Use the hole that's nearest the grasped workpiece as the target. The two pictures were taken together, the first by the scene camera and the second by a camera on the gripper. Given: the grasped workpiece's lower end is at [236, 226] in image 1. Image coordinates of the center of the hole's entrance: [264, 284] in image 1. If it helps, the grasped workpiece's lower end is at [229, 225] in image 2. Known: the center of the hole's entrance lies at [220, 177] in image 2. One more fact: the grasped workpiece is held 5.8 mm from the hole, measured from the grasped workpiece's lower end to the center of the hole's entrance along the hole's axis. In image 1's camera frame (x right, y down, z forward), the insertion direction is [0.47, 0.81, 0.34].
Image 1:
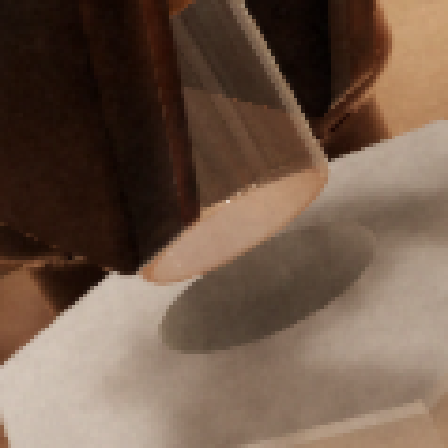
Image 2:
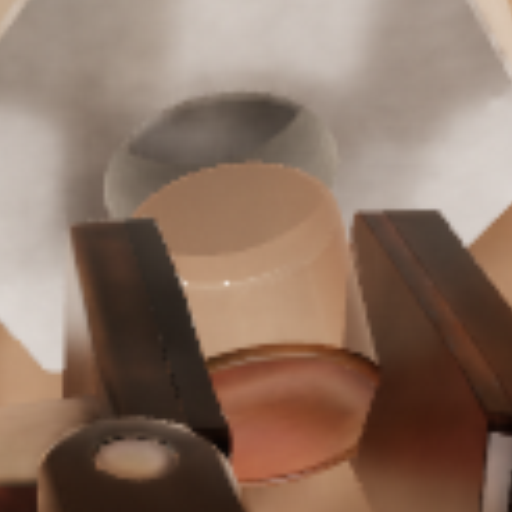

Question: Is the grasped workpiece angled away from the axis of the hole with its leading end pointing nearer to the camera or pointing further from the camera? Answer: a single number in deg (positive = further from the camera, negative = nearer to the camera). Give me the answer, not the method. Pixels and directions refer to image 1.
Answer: -4.2
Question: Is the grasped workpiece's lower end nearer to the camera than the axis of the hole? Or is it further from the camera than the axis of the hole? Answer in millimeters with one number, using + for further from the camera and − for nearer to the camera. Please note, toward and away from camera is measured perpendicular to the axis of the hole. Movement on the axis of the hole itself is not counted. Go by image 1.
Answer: 0
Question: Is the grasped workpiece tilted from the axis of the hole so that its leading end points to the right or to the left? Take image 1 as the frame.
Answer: Right
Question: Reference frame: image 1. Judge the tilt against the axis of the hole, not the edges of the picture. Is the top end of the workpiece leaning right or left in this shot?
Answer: Left.
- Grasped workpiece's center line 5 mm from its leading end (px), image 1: [205, 176]
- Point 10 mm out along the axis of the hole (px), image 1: [214, 182]
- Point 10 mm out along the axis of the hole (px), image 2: [236, 263]
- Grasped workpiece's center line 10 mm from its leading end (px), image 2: [247, 324]
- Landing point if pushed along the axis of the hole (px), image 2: [219, 177]
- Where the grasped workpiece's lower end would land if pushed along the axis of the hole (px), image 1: [264, 284]
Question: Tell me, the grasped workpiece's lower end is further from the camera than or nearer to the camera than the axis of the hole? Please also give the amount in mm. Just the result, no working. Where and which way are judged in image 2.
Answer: 0 mm
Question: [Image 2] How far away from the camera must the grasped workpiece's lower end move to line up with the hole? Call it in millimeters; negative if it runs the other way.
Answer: 0
